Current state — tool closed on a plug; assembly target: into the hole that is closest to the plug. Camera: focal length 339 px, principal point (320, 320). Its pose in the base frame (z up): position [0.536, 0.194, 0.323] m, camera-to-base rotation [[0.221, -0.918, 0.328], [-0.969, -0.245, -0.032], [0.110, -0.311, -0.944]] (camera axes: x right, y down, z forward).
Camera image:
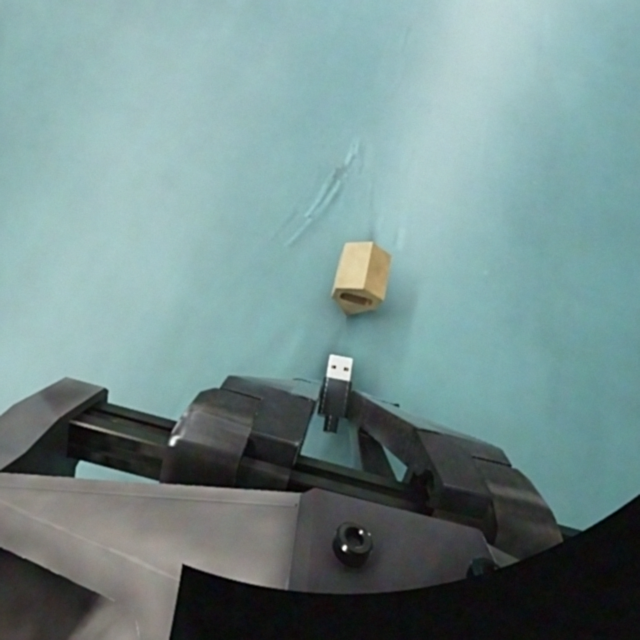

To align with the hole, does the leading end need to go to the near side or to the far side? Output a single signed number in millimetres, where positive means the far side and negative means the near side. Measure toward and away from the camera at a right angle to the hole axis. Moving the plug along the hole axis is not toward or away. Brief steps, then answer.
Leading end at (341, 358), hole at (356, 299)
Gap along the axis ≈ 31.2 mm
Pushed straight in, it lands at (352, 303)
Its miss has a component of 4.2 px to the far side
Scale that way ≈ 0.76 px/mm
Offset = 4.2 / 0.76 = 5.5 mm
Final answer: -5.5
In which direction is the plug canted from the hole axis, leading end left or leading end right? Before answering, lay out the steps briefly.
Leading end at (341, 358)
30 mm back along its center line: (331, 417)
If it were straight, that would be at (328, 418)
The difference has a component of 3.2 px right
At about 2.13 px/mm, that's 3.2 / 2.13 = 1.5 mm
Its back end leans asin(1.5 / 30) = 3° that way, so its leading end points left
Final answer: left
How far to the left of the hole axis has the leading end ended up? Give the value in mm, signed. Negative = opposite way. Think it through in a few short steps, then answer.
Leading end at (341, 358), hole at (356, 299)
Gap along the axis ≈ 31.2 mm
Pushed straight in, it lands at (352, 303)
Its miss has a component of 2.7 px left
Scale that way ≈ 1.9 px/mm
Offset = 2.7 / 1.9 = 1.4 mm
Final answer: +1.4
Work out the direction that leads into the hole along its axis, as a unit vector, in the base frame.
[1.00, 0.00, 0.00]
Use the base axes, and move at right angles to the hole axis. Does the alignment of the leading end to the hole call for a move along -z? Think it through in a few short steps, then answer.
Move right ≈ 1.4 mm, along [0.00, -0.99, 0.13]
Move to the far side ≈ -5.6 mm, along [0.00, -0.13, -0.99]
z: 1.4 × 0.13 + -5.6 × -0.99 = 5.7 mm
Final answer: no
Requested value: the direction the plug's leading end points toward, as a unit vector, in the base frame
[0.99, 0.03, -0.17]
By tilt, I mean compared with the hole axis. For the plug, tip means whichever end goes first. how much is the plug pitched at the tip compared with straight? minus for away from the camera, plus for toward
-9°
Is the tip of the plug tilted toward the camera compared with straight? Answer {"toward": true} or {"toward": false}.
{"toward": false}
